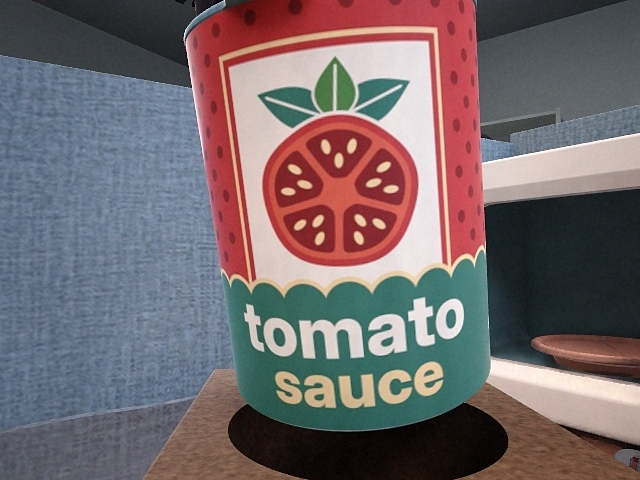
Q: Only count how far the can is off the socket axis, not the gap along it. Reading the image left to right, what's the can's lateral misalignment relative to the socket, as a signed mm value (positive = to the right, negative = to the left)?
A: -1 mm
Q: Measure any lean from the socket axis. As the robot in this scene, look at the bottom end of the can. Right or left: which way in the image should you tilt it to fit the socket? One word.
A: left
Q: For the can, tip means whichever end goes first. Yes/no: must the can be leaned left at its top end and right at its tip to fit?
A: no
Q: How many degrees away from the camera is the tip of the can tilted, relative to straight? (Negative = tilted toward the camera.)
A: 13°
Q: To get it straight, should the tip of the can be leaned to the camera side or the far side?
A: Lean it 13° to the camera side.
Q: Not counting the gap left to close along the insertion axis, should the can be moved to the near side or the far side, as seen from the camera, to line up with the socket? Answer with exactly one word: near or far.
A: near
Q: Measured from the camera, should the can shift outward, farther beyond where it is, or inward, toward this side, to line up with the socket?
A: Inward
